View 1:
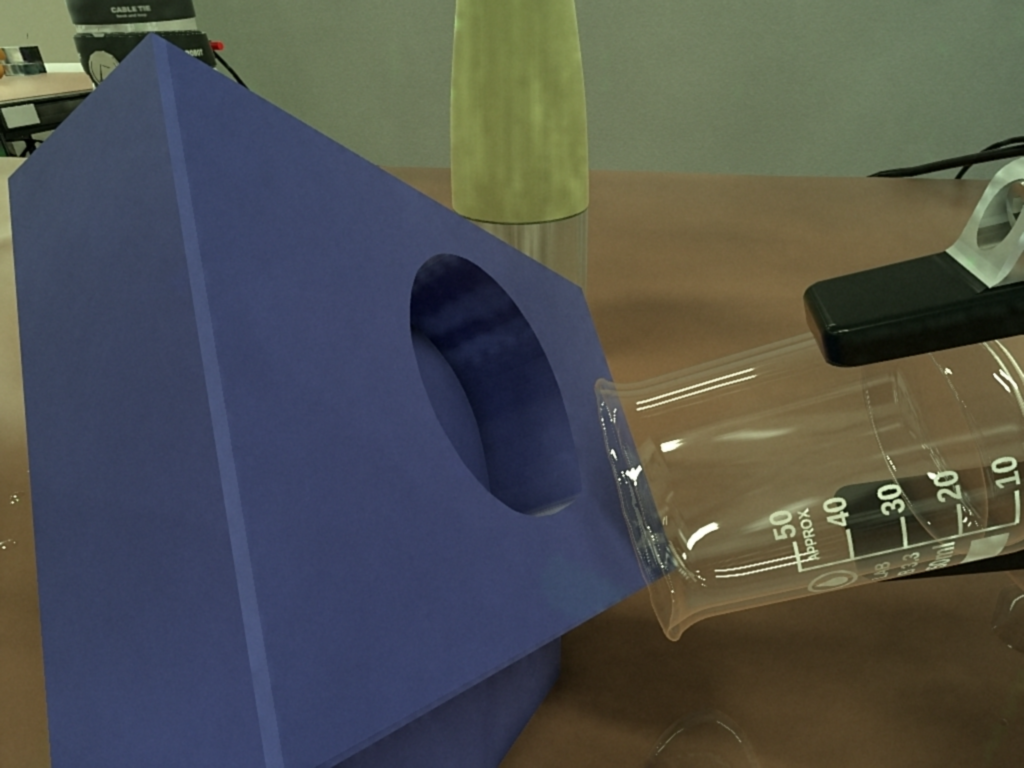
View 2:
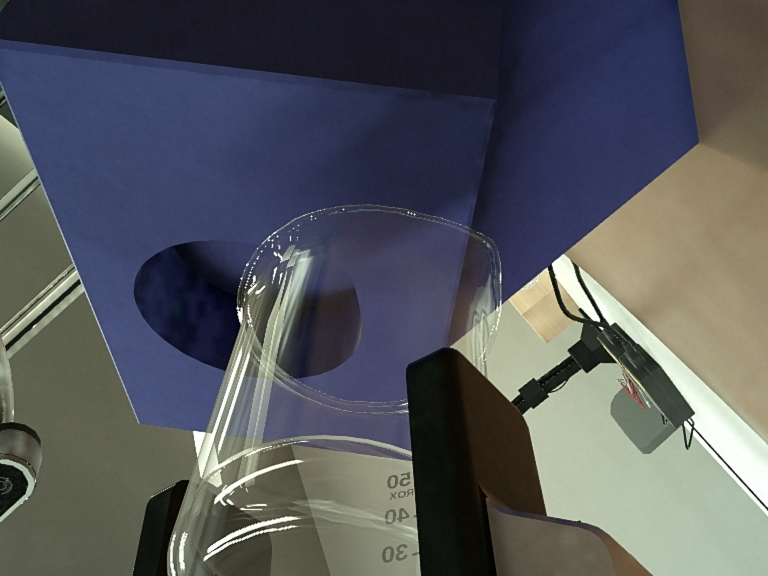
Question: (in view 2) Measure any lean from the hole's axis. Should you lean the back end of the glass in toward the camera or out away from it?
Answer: away

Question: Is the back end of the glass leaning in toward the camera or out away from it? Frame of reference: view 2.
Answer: toward

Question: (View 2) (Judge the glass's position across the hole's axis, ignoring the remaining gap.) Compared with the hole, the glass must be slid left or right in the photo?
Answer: Left

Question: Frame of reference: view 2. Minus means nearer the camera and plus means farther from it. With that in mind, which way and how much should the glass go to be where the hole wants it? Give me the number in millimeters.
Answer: +22.8 mm
